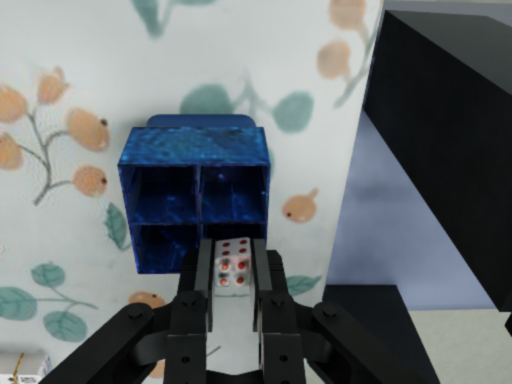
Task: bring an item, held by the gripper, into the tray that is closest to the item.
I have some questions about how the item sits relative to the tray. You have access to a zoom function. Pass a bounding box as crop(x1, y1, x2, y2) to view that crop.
crop(160, 180, 300, 320)
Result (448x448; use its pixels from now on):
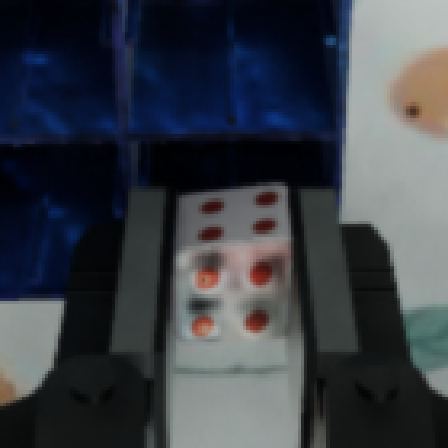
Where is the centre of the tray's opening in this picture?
(232,219)
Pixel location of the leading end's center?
(232,229)
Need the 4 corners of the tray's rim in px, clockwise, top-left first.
(129,142), (335,139), (327,289), (136,293)
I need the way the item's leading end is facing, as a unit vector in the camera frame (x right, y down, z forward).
[-0.06, -0.42, 0.91]
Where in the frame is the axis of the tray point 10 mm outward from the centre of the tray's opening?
(234,265)
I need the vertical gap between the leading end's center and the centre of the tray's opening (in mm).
2.6
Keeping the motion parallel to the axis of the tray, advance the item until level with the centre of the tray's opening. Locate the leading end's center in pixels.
(232,218)
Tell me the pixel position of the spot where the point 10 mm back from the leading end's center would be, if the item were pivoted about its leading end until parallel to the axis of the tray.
(233,277)
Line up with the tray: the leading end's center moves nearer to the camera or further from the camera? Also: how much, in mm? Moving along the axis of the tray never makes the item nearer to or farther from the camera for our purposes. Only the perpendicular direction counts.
0.2 mm further
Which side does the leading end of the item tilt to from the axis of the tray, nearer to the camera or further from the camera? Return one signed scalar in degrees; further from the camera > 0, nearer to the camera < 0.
+9
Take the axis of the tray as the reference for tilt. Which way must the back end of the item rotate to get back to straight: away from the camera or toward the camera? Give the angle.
Away from the camera, 9°
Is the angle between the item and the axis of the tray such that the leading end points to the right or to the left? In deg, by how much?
0°
